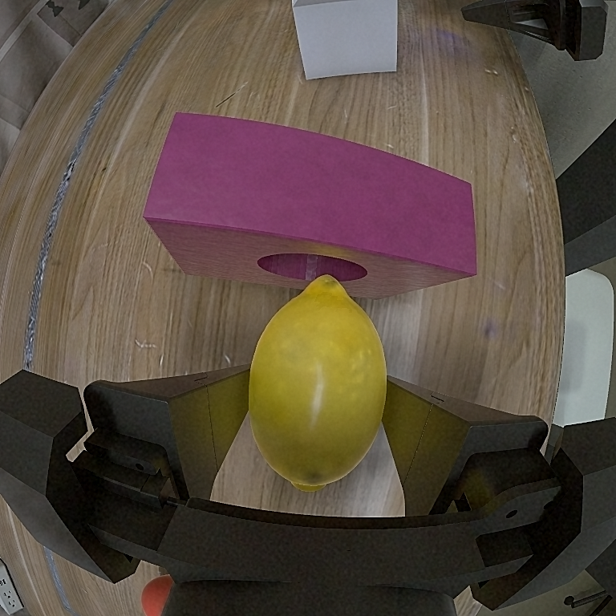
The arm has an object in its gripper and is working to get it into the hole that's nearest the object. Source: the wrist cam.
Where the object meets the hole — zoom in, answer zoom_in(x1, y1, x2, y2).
zoom_in(150, 180, 520, 550)
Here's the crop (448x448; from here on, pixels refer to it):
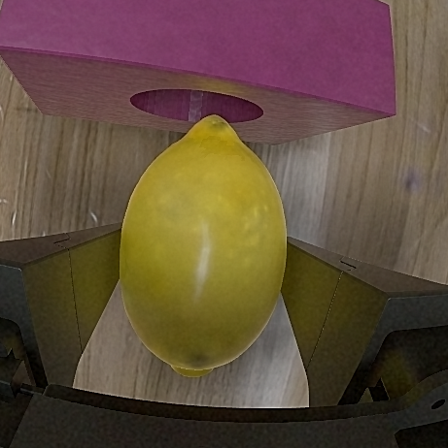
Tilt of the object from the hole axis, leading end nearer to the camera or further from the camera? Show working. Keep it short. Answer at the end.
If it were straight, the object would be seen about 77° from end-on
It's seen about 86° from end-on
Its tail end leans 86 - 77 = 9° further from the camera, so its leading end points nearer to the camera
Answer: Nearer
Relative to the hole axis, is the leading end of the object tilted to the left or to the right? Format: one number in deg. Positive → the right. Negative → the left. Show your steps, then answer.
Leading end at (214, 114)
50 mm back along its center line: (202, 258)
If it were straight, that would be at (200, 263)
The difference has a component of 2.2 px to the right
At about 2.93 px/mm, that's 2.2 / 2.93 = 0.8 mm
Its tail end leans asin(0.8 / 50) = 1° that way, so its leading end points to the left
Answer: -1
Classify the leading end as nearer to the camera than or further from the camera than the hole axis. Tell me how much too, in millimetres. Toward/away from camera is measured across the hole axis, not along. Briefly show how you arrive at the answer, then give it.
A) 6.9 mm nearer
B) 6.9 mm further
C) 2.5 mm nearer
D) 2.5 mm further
Leading end at (214, 114), hole at (196, 108)
Gap along the axis ≈ 0.9 mm
Pushed straight in, it lands at (214, 112)
Its miss has a component of 1.7 px further from the camera
Scale that way ≈ 0.69 px/mm
Offset = 1.7 / 0.69 = 2.5 mm
Answer: D
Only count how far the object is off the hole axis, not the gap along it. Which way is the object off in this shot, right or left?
It's off to the right.
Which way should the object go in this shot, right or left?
It should go left.
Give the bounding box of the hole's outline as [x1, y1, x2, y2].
[129, 89, 263, 123]
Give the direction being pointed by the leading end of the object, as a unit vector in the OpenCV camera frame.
[0.08, -1.00, -0.04]
